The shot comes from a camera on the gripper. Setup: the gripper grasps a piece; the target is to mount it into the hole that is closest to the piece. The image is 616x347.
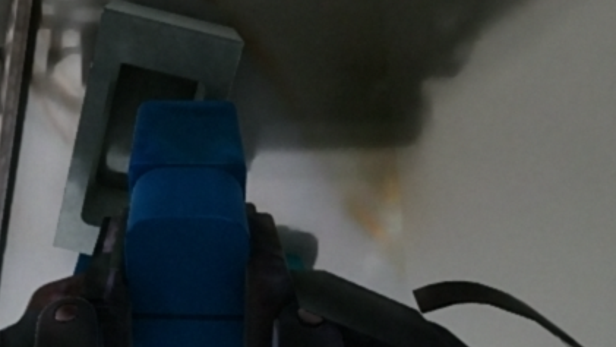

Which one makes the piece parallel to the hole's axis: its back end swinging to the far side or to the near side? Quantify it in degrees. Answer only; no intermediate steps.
Near side, 9 deg
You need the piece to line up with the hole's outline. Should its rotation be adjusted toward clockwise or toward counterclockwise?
It should be adjusted toward clockwise.
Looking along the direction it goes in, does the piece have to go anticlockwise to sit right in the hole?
No
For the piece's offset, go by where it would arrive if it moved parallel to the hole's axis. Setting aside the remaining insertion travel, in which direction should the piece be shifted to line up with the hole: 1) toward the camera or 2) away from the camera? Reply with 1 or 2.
1
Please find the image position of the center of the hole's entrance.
(140, 155)
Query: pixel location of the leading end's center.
(187, 183)
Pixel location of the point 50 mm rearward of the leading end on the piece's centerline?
(187, 295)
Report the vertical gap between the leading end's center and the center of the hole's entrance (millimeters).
11 mm
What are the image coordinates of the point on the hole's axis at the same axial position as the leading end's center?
(138, 167)
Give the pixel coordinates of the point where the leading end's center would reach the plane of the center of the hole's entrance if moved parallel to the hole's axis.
(187, 170)
